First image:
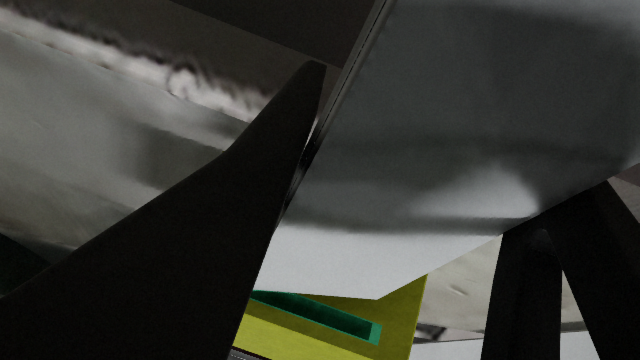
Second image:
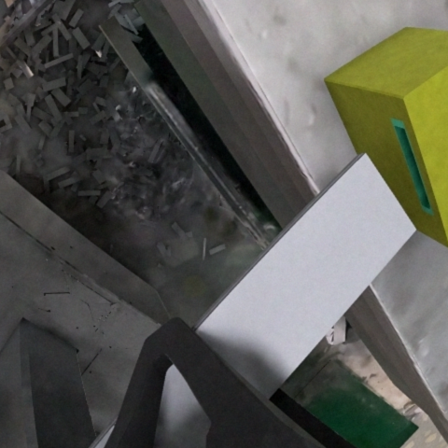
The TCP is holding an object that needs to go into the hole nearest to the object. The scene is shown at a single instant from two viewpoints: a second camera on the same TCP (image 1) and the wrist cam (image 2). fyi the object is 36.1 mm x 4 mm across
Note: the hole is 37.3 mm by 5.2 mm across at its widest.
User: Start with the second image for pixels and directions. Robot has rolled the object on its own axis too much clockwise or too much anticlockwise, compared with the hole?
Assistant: anticlockwise
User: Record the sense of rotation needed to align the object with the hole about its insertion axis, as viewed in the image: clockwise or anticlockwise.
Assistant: clockwise
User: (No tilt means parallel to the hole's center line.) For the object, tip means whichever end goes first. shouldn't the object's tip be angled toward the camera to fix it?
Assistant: yes
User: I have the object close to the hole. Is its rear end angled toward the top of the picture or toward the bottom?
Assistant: Bottom
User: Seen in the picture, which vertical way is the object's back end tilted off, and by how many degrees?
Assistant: Down, 6°
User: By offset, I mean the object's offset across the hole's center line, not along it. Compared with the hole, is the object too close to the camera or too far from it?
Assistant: Too far
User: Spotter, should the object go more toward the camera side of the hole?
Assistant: Yes
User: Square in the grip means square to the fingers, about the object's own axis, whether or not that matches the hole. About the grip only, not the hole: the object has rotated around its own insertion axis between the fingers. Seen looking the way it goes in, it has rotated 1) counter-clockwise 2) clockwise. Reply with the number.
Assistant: 1
